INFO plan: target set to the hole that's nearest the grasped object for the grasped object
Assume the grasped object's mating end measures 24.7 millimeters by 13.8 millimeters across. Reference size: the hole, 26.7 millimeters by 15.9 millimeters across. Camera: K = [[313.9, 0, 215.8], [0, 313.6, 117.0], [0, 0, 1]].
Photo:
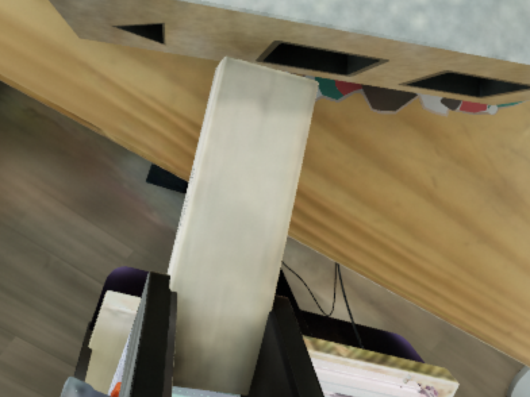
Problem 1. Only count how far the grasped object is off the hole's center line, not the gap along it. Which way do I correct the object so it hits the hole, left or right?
right

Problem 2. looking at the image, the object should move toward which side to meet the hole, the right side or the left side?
the right side

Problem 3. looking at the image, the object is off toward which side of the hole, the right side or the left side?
the left side

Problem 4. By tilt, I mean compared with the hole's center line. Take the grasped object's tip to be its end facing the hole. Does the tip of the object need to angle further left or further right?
Further left

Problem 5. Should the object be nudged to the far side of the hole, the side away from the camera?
Yes

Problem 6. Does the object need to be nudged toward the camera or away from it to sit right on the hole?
Away from it

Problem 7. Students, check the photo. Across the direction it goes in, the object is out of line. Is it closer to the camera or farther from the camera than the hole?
Closer
